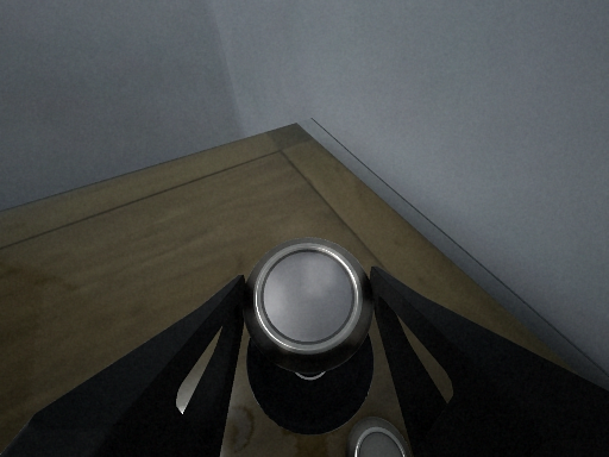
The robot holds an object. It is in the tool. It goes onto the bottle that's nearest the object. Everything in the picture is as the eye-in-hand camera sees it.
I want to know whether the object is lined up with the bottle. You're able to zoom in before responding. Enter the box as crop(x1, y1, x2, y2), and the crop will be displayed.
crop(110, 87, 480, 457)
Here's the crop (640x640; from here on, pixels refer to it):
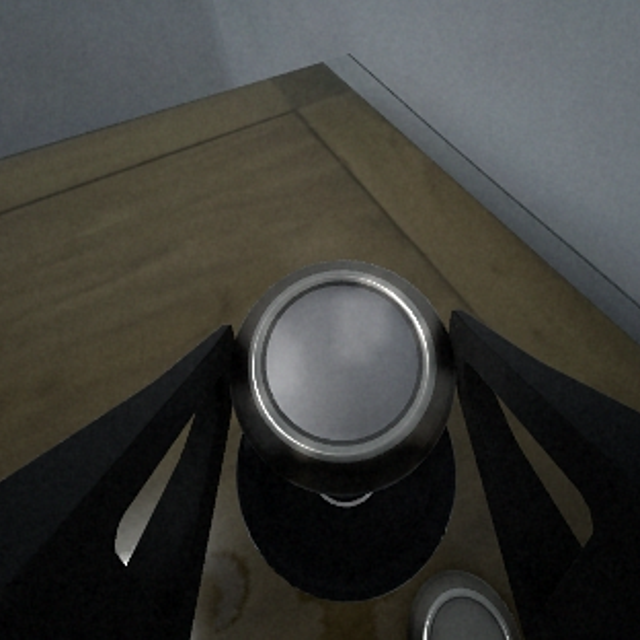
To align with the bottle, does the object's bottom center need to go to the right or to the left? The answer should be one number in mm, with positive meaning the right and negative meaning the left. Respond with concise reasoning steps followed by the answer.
Bottom at [342, 365], bottle at [345, 453]
Gap along the axis ≈ 5.5 mm
Pushed straight on, it lands at [342, 371]
Its miss has a component of 2.1 px to the left
Scale that way ≈ 3.46 px/mm
Offset = 2.1 / 3.46 = 0.6 mm
Answer: 0.6
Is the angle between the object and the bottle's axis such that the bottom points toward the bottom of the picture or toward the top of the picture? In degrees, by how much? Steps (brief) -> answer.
Bottom at [342, 365]
10 mm back along its center line: [341, 356]
If it were straight, that would be at [341, 352]
The difference has a component of 4.0 px toward the bottom of the picture
At about 3.59 px/mm, that's 4.0 / 3.59 = 1.1 mm
Its rear end leans asin(1.1 / 10) = 6° that way, so its bottom points toward the top of the picture
Answer: Up, 6°
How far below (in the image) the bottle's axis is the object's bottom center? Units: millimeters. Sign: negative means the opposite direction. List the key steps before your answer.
Bottom at [342, 365], bottle at [345, 453]
Gap along the axis ≈ 5.5 mm
Pushed straight on, it lands at [342, 371]
Its miss has a component of 81.4 px toward the top of the picture
Scale that way ≈ 3.69 px/mm
Offset = 81.4 / 3.69 = 22.1 mm
Answer: -22.1
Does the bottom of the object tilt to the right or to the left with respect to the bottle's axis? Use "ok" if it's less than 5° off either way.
ok
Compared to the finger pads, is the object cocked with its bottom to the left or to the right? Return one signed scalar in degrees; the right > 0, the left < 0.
0
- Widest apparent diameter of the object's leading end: 228 px
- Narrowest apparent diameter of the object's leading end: 218 px
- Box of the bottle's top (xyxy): [234, 347, 456, 603]
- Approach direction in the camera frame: [0.02, 0.60, 0.80]
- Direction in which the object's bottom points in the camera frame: [0.03, 0.51, 0.86]
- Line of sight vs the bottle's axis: 8°
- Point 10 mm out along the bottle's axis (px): [345, 447]
